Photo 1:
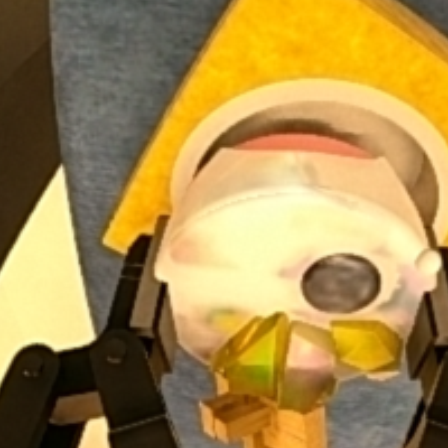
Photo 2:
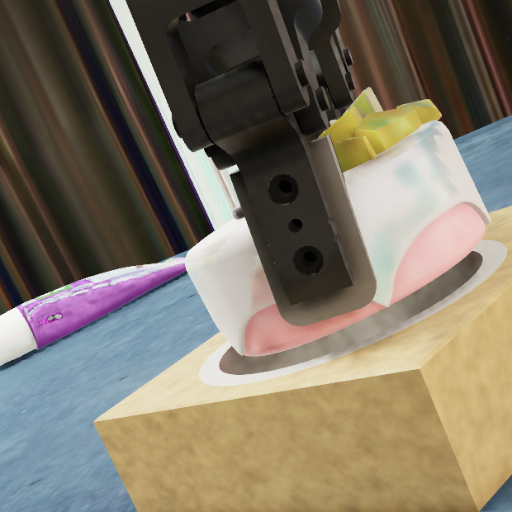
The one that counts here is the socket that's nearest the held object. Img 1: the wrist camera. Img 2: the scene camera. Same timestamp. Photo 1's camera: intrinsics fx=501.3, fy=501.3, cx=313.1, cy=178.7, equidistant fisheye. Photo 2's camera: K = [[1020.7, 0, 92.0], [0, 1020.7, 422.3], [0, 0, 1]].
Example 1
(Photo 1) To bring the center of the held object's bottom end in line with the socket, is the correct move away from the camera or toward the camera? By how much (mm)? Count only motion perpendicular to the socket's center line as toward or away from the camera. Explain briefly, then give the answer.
Photo 1: leading end at (294, 234), socket at (315, 211)
Photo 2: leading end at (358, 293), socket at (344, 310)
Let g be the gap along the axis, d the offset away from photo 1's camera, and s the offset to the right in photo 1
s ≈ -5.7 mm
In photo 1 it looks 6.7 mm out along the axis: 0.66 g + 0.75 d + 0.02 s = 6.7
In photo 2 it looks 2.7 mm out along the axis: 0.98 g - 0.02 d + 0.22 s = 2.7
Solving: g = 4.1 mm, d = 5.4 mm
Answer: 5.4 mm toward

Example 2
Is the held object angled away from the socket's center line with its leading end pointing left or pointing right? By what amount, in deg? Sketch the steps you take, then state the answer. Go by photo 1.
Leading end at (294, 234)
30 mm back along its center line: (294, 313)
If it were straight, that would be at (292, 319)
The difference has a component of 2.9 px right
At about 4.1 px/mm, that's 2.9 / 4.1 = 0.7 mm
Its tail end leans asin(0.7 / 30) = 1° that way, so its leading end points left
Answer: 1° left

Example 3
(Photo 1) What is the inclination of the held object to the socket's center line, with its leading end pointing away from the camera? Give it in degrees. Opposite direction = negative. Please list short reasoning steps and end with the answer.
If it were straight, the held object would be seen about 44° from end-on
It's seen about 40° from end-on
Its tail end leans 44 - 40 = 4° toward the camera, so its leading end points away from the camera
Answer: 4

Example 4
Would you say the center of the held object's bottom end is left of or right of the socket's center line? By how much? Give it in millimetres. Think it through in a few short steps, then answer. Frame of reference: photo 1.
Leading end at (294, 234), socket at (315, 211)
Gap along the axis ≈ 4.2 mm
Pushed straight in, it lands at (295, 224)
Its miss has a component of 19.8 px left
Scale that way ≈ 3.45 px/mm
Offset = 19.8 / 3.45 = 5.7 mm
Answer: 5.7 mm left
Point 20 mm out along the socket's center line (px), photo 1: (315, 262)
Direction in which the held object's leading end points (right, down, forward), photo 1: [-0.03, -0.55, 0.83]
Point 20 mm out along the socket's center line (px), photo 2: (315, 241)
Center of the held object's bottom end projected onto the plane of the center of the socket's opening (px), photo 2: (364, 308)

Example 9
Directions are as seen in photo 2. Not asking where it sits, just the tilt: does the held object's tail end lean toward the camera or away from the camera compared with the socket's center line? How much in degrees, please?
2° away

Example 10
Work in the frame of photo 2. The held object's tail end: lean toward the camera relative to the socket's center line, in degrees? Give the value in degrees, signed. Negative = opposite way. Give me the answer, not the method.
-2
